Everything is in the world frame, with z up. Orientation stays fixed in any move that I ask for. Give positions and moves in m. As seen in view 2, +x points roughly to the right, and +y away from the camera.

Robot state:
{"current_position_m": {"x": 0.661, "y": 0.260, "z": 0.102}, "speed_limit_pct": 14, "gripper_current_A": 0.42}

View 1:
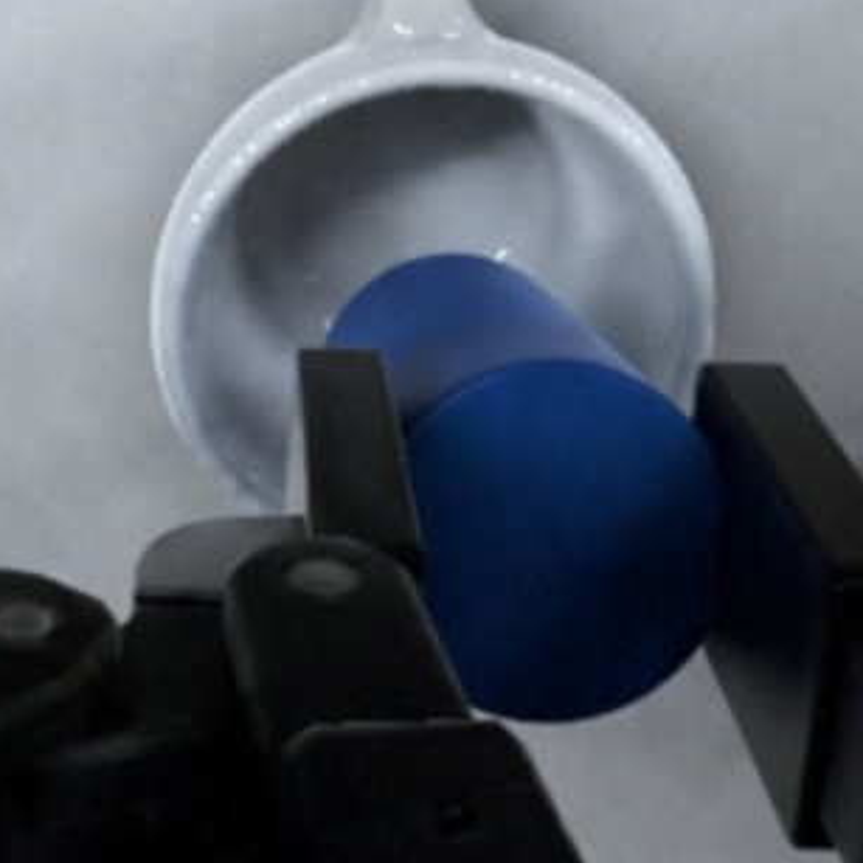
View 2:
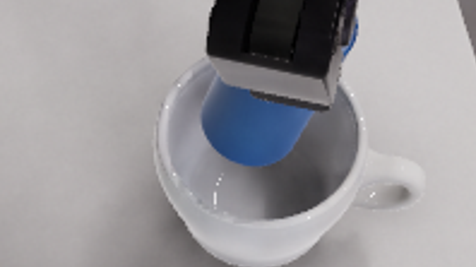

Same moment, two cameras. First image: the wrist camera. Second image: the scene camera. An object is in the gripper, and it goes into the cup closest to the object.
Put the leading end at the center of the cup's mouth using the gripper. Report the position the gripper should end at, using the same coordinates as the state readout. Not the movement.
{"x": 0.665, "y": 0.260, "z": 0.096}
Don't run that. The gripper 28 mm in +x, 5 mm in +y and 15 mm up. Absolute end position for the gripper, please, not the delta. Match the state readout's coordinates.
{"x": 0.689, "y": 0.265, "z": 0.117}
